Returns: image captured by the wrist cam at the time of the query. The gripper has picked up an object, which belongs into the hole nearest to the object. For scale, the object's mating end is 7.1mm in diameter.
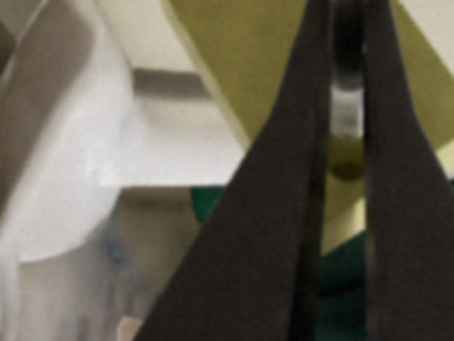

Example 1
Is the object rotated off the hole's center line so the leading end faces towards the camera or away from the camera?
towards
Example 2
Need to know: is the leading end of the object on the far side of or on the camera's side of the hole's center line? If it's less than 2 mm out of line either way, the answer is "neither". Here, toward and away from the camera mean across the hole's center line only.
neither
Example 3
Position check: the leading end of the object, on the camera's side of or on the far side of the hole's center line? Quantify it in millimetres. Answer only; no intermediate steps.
0.6 mm to the camera's side
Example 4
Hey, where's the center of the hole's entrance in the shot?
(348, 156)
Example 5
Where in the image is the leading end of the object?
(348, 124)
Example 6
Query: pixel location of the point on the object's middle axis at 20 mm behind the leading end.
(348, 56)
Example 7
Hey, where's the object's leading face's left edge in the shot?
(329, 124)
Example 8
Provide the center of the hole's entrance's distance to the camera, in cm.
20.3 cm
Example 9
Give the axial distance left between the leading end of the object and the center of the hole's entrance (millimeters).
21.9
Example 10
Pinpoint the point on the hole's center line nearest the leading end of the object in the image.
(350, 121)
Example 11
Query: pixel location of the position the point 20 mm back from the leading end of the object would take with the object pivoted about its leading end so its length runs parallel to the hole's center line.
(349, 85)
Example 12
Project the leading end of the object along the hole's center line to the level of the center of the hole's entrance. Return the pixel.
(347, 159)
